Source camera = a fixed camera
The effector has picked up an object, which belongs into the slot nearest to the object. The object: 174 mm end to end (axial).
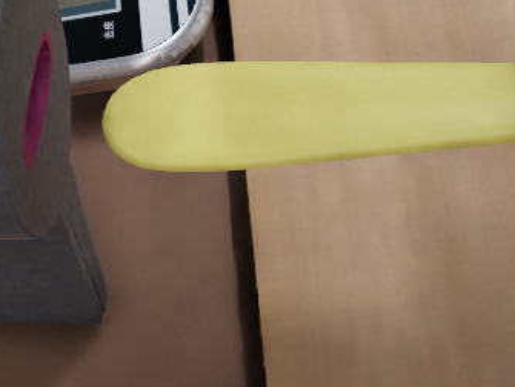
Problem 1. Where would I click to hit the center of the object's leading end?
(103, 119)

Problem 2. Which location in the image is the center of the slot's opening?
(38, 96)

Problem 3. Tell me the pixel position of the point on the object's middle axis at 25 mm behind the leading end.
(245, 114)

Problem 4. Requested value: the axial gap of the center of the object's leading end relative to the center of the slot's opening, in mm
12

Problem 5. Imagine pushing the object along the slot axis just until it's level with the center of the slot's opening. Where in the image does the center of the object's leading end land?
(37, 121)

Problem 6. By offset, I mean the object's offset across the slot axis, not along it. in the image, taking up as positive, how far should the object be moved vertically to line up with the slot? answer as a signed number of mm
+5 mm

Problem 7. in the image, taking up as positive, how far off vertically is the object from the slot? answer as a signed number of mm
-5 mm

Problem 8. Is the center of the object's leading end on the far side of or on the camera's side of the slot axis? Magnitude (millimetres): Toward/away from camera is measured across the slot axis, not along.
1 mm to the camera's side

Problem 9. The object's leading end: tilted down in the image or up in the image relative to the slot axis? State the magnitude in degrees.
0.2° down
